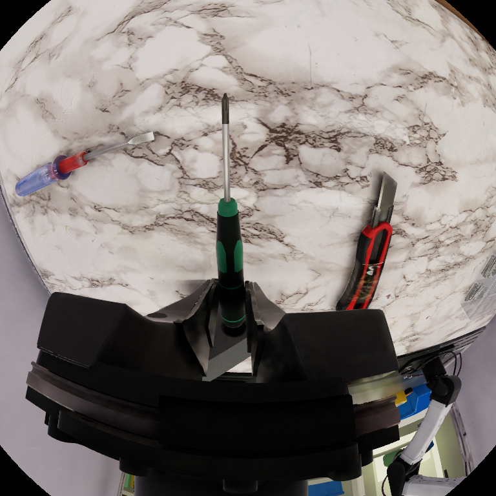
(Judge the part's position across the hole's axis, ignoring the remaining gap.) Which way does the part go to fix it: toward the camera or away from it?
Away from the camera, 2 mm.
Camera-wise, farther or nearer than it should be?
Nearer
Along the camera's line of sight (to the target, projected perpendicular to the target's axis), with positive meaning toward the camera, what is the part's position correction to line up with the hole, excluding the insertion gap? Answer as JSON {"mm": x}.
{"mm": -2}
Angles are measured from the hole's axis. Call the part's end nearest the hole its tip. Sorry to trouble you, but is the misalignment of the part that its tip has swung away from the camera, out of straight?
Yes
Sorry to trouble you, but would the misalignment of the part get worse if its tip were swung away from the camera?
Yes
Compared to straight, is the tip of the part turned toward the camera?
No
